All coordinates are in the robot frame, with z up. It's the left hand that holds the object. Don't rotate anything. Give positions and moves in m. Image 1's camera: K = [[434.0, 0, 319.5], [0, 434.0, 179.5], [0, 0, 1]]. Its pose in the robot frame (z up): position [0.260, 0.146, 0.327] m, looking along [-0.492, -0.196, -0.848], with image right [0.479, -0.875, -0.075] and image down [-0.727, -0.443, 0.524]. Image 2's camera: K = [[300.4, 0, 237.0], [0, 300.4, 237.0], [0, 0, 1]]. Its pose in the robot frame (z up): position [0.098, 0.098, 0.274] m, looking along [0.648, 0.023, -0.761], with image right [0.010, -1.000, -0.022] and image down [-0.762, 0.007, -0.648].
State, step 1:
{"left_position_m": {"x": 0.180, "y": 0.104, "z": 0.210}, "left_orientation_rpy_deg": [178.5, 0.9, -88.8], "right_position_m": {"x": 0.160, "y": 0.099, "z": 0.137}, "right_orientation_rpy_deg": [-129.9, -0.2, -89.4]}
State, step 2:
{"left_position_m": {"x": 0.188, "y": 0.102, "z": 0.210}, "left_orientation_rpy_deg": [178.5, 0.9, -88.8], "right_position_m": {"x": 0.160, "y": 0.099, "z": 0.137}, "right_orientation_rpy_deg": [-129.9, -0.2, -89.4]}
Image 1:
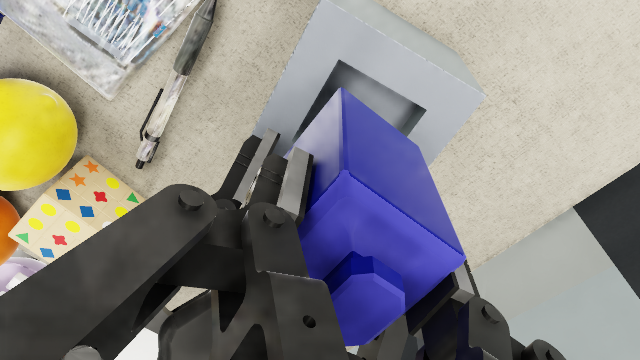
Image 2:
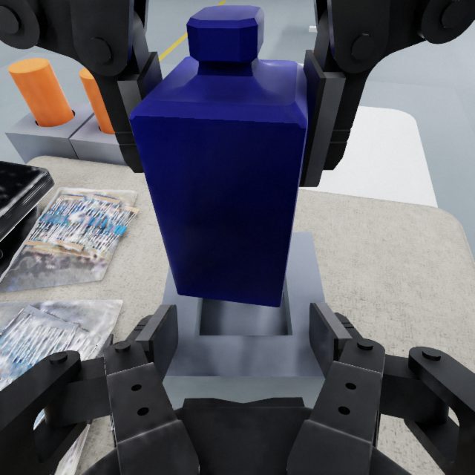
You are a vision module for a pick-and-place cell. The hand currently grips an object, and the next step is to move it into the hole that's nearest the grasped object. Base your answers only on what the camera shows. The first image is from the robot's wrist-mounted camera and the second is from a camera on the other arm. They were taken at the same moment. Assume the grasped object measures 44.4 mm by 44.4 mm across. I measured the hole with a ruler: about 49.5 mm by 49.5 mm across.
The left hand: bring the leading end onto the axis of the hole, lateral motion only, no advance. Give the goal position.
{"x": 0.190, "y": 0.099, "z": 0.210}

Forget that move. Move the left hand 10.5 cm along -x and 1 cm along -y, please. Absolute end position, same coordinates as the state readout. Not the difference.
{"x": 0.083, "y": 0.092, "z": 0.210}

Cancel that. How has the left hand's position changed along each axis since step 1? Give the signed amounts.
{"x": 0.008, "y": -0.002, "z": 0.000}
